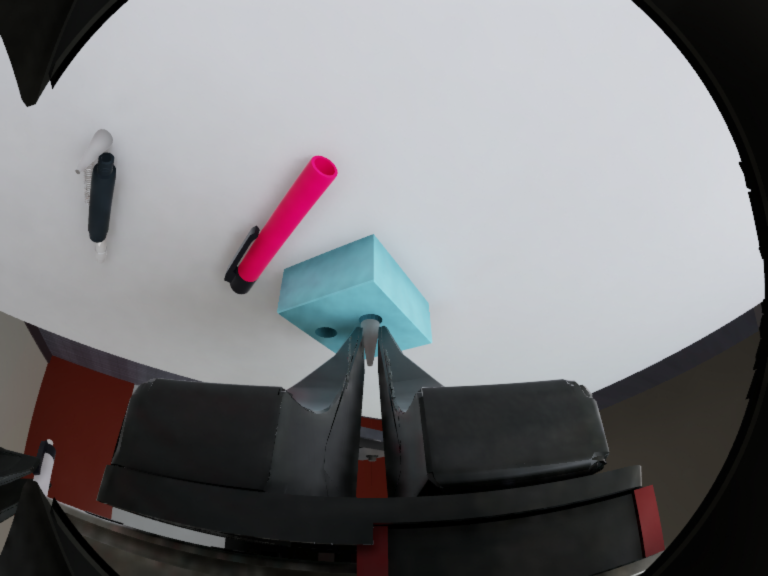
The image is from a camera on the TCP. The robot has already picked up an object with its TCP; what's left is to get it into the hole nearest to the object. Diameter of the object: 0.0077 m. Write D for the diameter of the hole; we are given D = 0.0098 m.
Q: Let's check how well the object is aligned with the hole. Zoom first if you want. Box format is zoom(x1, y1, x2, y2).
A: zoom(340, 290, 440, 390)
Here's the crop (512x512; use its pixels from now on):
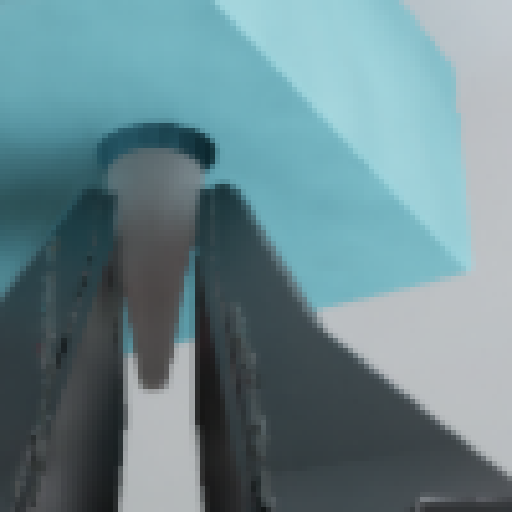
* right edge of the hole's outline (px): (217,154)
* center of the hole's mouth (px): (156,154)

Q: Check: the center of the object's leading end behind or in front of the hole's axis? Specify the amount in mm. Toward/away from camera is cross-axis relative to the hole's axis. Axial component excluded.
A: 0 mm
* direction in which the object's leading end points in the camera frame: [-0.02, -0.79, 0.62]
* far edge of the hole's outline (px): (156,184)
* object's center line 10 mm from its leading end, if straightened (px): (155,285)
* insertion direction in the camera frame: [-0.02, -0.82, 0.58]
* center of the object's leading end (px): (154,174)
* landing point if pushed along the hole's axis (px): (154,154)
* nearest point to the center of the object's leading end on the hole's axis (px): (156,174)
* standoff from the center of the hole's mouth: 2 mm
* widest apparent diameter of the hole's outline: 121 px
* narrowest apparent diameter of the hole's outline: 61 px
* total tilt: 3°
